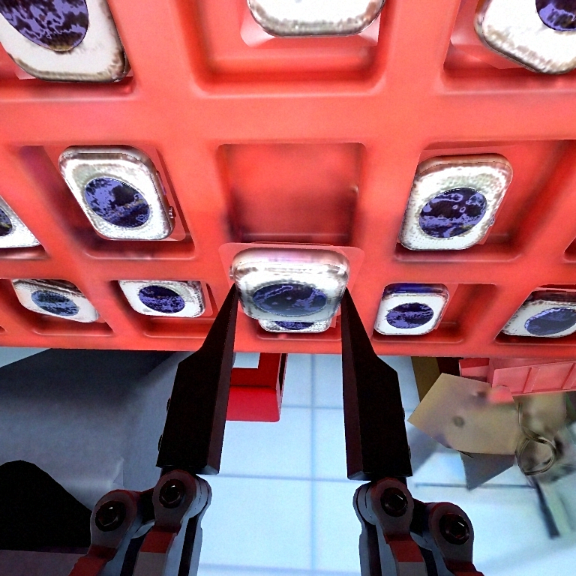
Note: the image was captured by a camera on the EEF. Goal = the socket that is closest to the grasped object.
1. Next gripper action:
Tilt the grasped object's rear end 11 degrees to the near side, pivoting on its leading end. Twist it 4 degrees counterclockwise, as seen from its rear end. Shift the grasped object 6 mm to the near side. Then guide it straight in.

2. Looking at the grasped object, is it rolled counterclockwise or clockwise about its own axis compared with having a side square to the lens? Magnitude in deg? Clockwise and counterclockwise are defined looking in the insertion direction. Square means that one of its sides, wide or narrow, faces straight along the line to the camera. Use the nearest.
0 degrees
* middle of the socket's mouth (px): (292,209)
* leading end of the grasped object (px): (290,276)
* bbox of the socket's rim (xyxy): [206, 139, 375, 259]
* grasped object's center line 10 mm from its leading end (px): (289,301)
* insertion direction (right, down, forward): [0.04, -0.78, 0.63]
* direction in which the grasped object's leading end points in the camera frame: [0.03, -0.88, 0.47]
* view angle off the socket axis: 38 degrees
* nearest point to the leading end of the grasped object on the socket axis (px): (289,265)
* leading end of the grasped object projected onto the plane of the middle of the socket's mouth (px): (293,221)
